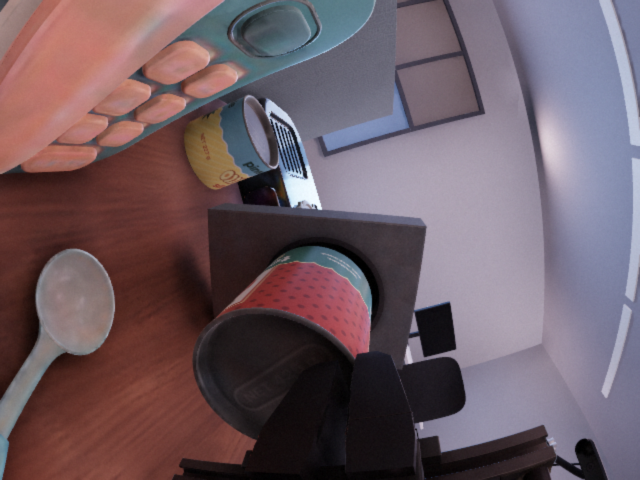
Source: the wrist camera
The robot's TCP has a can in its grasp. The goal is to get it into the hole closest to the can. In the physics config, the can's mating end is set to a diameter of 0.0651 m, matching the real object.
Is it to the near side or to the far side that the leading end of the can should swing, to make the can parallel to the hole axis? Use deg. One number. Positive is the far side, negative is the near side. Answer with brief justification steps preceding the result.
If it were straight, the can would be seen about 27° from end-on
It's seen about 27° from end-on
Its rear end leans 27 - 27 = 0°
Answer: 0

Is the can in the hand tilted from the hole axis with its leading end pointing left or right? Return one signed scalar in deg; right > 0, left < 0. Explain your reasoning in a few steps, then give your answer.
Leading end at (315, 300)
50 mm back along its center line: (293, 345)
If it were straight, that would be at (295, 347)
The difference has a component of 1.7 px left
At about 2.28 px/mm, that's 1.7 / 2.28 = 0.7 mm
Its rear end leans asin(0.7 / 50) = 1° that way, so its leading end points right
Answer: 1
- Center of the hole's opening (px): (321, 297)
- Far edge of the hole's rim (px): (303, 341)
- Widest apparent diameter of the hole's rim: 114 px
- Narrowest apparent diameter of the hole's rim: 102 px
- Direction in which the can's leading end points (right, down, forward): [0.17, -0.23, 0.96]
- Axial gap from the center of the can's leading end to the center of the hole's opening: 5.1 mm
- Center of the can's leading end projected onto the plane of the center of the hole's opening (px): (316, 296)
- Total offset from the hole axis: 2.9 mm
